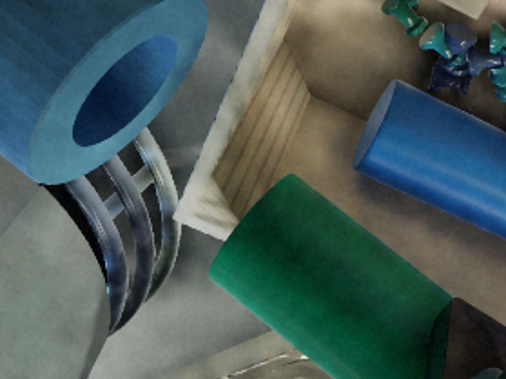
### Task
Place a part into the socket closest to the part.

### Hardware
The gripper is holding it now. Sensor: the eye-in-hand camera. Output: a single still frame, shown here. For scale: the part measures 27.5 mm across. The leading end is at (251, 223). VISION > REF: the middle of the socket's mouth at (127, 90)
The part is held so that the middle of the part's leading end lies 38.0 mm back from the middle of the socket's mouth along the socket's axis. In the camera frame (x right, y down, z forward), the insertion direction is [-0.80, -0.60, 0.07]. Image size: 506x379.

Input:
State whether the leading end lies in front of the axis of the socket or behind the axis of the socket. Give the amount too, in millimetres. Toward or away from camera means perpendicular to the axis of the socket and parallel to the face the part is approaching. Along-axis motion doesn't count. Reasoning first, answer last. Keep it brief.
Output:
Leading end at (251, 223), socket at (127, 90)
Gap along the axis ≈ 38.0 mm
Pushed straight in, it lands at (113, 116)
Its miss has a component of 6.3 px away from the viewer
Scale that way ≈ 1.73 px/mm
Offset = 6.3 / 1.73 = 3.6 mm
Answer: behind, 3.6 mm

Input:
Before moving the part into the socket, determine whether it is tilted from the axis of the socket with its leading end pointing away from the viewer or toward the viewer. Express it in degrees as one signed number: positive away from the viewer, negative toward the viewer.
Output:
1
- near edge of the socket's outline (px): (106, 72)
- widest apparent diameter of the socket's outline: 144 px
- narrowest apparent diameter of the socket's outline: 52 px
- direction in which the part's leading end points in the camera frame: [-0.80, -0.60, 0.09]
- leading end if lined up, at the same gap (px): (267, 199)
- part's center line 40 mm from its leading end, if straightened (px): (401, 340)
